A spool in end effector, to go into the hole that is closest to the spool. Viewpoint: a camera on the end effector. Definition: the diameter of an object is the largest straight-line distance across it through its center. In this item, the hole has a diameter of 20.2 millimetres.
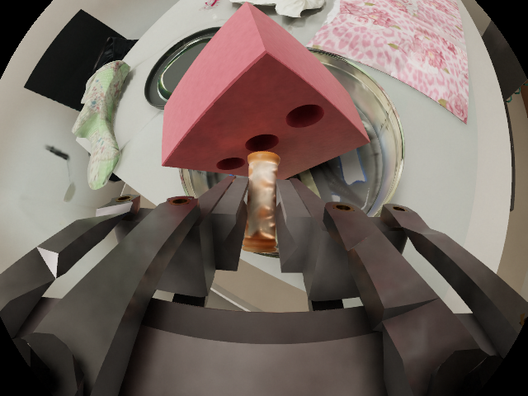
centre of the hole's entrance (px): (262, 143)
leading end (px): (263, 157)
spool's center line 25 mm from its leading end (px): (261, 197)
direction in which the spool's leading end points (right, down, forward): [0.05, -0.99, 0.15]
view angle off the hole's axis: 62 deg
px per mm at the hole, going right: 1.7
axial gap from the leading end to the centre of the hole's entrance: 6.0 mm
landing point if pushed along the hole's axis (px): (262, 148)
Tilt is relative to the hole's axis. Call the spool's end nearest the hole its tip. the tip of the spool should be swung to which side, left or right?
left
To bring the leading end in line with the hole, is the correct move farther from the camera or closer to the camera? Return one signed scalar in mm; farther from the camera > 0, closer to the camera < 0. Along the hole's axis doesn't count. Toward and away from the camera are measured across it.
-6.5
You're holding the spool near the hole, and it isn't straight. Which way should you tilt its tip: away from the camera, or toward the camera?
away
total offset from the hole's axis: 6.5 mm
